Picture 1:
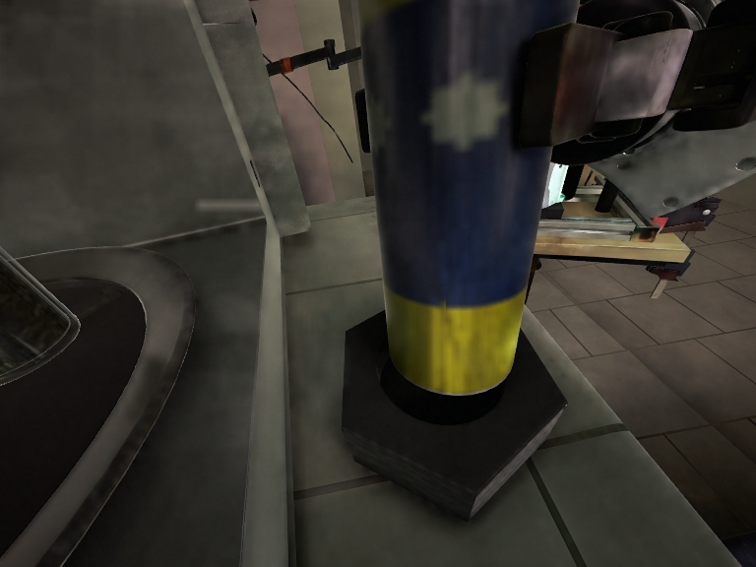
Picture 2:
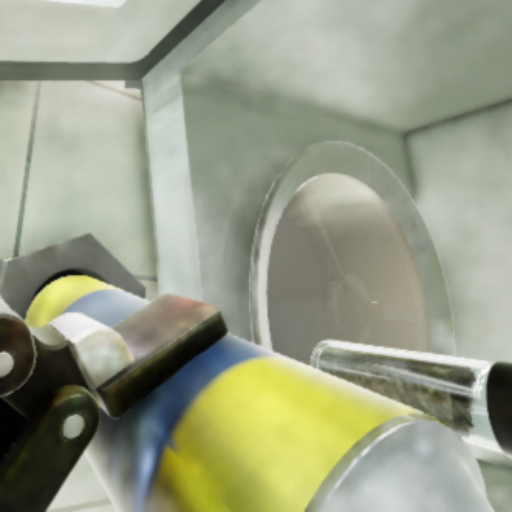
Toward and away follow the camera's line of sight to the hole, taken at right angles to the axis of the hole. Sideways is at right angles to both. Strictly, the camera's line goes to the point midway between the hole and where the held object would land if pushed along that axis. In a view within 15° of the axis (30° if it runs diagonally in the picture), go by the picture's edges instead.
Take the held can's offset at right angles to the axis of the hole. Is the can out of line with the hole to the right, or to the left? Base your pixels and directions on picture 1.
right

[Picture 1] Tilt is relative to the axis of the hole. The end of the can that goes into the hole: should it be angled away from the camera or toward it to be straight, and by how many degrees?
Away from the camera, 11°

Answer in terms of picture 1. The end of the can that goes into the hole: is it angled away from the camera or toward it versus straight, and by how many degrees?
Toward the camera, 11°

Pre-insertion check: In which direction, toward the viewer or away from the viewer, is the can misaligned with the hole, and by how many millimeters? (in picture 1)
Away from the viewer, 3.5 mm

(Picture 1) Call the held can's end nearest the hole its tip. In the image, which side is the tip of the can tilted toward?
Right

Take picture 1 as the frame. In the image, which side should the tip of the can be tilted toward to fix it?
Left

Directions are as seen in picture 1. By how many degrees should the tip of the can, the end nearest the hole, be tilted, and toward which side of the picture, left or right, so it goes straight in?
2° to the left
